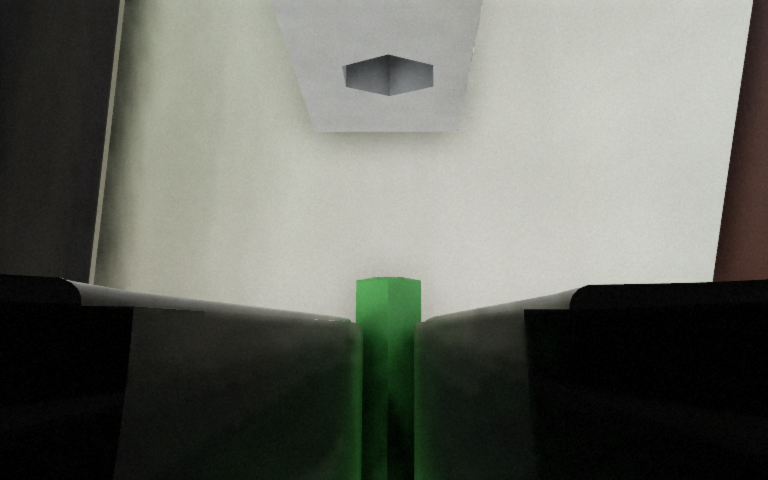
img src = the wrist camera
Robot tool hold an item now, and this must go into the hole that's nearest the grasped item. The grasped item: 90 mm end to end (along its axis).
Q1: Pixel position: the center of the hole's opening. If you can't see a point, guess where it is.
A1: (389, 76)

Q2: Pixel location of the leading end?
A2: (389, 281)

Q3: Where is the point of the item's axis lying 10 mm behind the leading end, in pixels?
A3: (388, 376)

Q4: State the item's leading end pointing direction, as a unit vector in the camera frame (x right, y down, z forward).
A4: [0.01, -0.97, 0.22]

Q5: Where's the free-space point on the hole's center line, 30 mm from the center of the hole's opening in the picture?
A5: (387, 349)

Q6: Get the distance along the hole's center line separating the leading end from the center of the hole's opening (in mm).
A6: 22.7

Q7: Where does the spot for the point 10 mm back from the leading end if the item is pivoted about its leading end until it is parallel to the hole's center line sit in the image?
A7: (388, 376)

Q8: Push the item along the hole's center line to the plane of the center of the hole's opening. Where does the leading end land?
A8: (390, 83)

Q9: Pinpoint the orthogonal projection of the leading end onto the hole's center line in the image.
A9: (388, 278)

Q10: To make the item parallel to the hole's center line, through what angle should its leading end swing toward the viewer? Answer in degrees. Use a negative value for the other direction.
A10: 0.9

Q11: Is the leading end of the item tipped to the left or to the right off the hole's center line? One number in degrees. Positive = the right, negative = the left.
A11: 0.0

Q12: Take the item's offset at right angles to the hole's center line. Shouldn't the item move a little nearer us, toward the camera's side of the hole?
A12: Yes

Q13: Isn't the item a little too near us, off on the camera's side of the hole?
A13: No
